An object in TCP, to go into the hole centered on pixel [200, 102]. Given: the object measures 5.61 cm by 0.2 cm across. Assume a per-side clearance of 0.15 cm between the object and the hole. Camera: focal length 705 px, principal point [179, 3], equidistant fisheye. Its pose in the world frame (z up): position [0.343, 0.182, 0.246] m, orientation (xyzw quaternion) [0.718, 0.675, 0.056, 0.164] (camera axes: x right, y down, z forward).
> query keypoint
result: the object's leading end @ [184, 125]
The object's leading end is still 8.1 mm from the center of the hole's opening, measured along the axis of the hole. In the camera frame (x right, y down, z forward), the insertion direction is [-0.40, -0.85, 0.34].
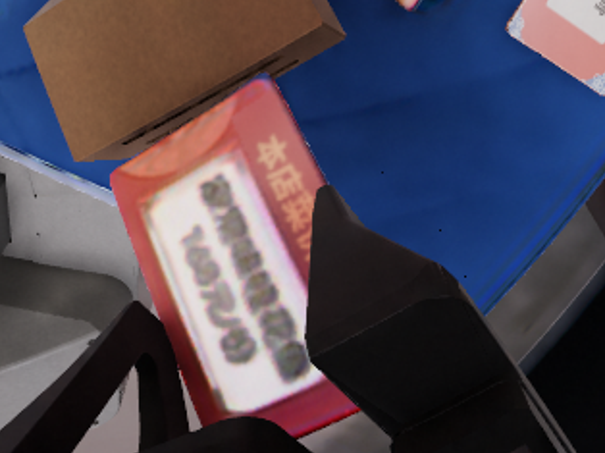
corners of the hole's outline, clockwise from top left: [119, 144], [280, 54], [285, 56], [127, 144]

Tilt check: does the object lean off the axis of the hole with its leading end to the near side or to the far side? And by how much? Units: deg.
far side, 17°

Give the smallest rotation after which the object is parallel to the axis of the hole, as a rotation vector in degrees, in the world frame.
[-5, 15, -4]

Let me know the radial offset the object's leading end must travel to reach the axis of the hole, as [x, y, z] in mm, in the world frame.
[9.5, 5.0, -17.2]

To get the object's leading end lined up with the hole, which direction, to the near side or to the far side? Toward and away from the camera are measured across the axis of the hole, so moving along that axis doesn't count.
far side
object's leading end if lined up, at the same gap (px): [211, 126]
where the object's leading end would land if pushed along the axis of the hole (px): [172, 99]
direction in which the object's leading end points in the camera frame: [-0.35, -0.73, 0.59]
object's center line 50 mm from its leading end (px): [256, 289]
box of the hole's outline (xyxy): [119, 54, 285, 144]

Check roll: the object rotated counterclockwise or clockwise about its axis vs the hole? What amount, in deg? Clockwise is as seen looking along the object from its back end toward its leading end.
0°
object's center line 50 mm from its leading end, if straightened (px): [261, 291]
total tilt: 17°
